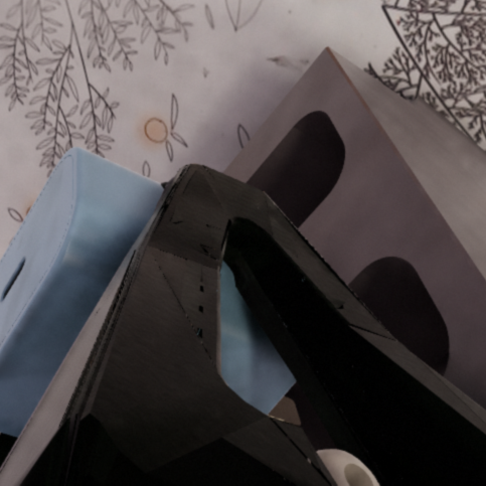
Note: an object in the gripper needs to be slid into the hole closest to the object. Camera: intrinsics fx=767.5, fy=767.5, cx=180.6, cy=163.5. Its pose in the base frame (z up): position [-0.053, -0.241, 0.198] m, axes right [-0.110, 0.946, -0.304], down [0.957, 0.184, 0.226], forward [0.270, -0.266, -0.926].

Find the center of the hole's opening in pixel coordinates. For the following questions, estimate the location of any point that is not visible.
[336, 381]
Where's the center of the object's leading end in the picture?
[316, 392]
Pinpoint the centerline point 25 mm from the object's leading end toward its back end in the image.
[196, 347]
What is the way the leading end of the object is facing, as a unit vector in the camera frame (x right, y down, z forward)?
[0.85, 0.40, 0.35]
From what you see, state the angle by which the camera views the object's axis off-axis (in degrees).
54
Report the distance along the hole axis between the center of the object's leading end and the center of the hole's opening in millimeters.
3.1 mm
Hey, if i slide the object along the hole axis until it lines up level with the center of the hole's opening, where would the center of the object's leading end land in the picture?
[329, 398]
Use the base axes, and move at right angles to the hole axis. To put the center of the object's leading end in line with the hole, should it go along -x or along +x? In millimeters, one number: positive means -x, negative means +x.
+2.6
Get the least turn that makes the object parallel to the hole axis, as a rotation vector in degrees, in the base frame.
[-1, -2, -3]
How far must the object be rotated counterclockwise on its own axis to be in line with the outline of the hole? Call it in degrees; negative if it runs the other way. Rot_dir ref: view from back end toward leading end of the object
-1
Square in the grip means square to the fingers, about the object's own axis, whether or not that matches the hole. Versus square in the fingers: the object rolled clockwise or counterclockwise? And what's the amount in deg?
5° counterclockwise
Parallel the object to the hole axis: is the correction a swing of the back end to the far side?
No
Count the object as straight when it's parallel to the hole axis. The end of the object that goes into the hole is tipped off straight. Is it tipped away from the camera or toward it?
toward
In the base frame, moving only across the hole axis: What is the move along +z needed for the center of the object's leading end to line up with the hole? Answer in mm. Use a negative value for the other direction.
-1.5
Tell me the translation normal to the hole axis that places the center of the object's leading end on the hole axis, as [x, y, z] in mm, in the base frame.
[-2.6, 0.5, -1.5]
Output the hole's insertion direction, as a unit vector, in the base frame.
[0.44, 0.76, -0.48]
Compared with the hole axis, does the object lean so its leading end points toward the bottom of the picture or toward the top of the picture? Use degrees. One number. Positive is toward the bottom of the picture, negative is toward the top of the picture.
-4
